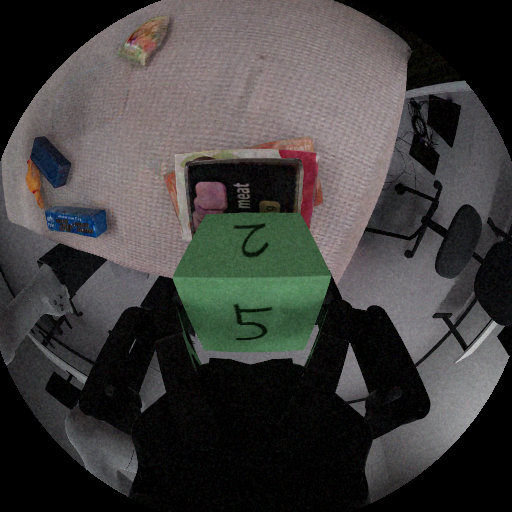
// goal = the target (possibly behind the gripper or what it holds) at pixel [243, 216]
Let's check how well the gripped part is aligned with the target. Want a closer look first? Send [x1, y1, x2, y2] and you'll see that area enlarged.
[120, 110, 350, 340]
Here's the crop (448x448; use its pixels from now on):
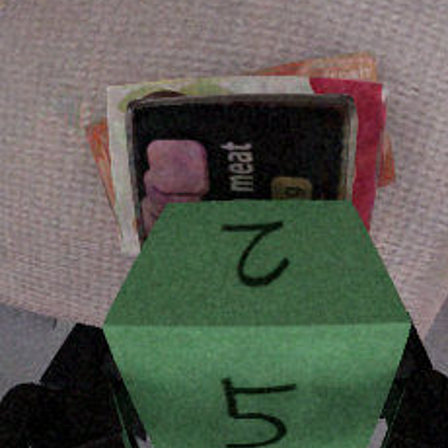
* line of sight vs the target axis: 19 degrees
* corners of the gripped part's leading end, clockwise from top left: (166, 202), (351, 199), (334, 336), (190, 337)
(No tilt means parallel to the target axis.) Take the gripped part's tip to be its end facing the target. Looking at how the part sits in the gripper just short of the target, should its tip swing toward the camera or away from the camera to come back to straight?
Its tip should swing 5° away from the camera.
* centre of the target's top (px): (239, 207)
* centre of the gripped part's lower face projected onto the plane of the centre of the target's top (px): (260, 270)
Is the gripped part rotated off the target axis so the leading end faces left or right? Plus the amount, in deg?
1 degree left
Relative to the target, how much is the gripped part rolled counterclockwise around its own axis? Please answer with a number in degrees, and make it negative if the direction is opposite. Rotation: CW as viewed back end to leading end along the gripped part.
+1
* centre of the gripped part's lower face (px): (260, 277)
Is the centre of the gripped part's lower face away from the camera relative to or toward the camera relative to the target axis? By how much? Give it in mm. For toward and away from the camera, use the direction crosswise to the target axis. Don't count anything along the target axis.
27.2 mm away
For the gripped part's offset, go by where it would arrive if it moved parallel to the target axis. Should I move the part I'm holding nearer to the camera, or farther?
I should move it nearer.
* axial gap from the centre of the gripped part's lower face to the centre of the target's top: 6.3 mm
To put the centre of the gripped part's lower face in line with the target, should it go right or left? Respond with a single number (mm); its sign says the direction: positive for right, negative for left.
-11.6
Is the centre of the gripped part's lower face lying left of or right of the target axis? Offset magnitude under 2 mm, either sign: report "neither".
right
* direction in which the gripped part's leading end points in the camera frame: [0.00, -0.58, 0.82]
